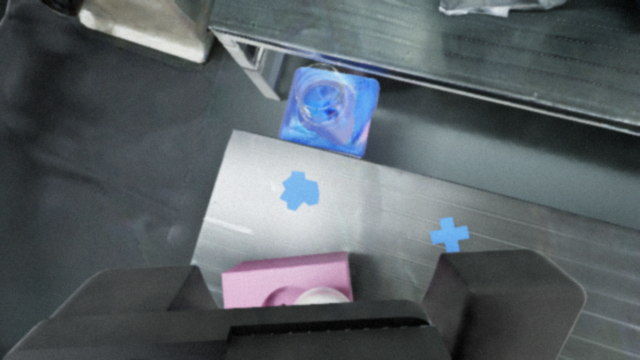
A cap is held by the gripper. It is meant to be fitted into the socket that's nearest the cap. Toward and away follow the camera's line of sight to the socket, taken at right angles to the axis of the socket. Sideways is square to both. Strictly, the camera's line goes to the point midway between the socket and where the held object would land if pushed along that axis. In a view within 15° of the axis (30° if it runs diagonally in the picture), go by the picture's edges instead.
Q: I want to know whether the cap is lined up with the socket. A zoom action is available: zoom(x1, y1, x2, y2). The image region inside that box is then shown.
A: zoom(190, 100, 450, 360)
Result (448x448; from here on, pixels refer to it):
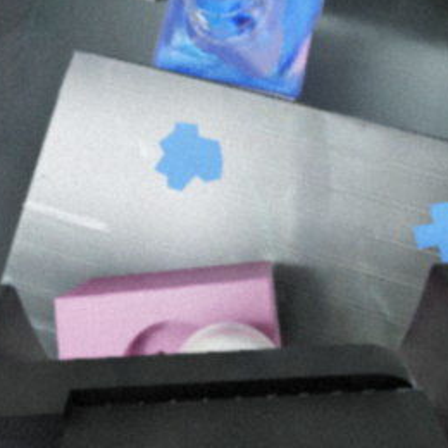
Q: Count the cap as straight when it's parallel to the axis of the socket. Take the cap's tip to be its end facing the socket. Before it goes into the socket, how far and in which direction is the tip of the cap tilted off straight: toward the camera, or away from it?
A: 11.8° away from the camera
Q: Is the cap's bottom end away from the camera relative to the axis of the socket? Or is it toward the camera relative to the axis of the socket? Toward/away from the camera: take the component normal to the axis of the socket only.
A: toward
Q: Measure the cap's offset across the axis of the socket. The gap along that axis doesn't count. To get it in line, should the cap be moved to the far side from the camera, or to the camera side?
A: To the far side from the camera, 8.0 mm.
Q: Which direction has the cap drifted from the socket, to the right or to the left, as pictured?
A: It has drifted to the right.
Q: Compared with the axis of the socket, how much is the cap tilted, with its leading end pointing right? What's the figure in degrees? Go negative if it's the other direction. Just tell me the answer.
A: -2.9
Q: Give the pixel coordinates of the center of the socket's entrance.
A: (176, 382)
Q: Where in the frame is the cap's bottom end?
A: (228, 386)
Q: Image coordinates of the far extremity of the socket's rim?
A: (155, 441)
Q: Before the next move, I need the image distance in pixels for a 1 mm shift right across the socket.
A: 2.9
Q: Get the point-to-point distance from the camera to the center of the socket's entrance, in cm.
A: 18.6 cm
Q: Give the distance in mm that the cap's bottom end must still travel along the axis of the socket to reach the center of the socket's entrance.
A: 4.8 mm
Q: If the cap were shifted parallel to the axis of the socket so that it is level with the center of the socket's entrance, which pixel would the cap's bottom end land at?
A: (229, 380)
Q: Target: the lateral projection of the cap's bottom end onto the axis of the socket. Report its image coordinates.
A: (173, 388)
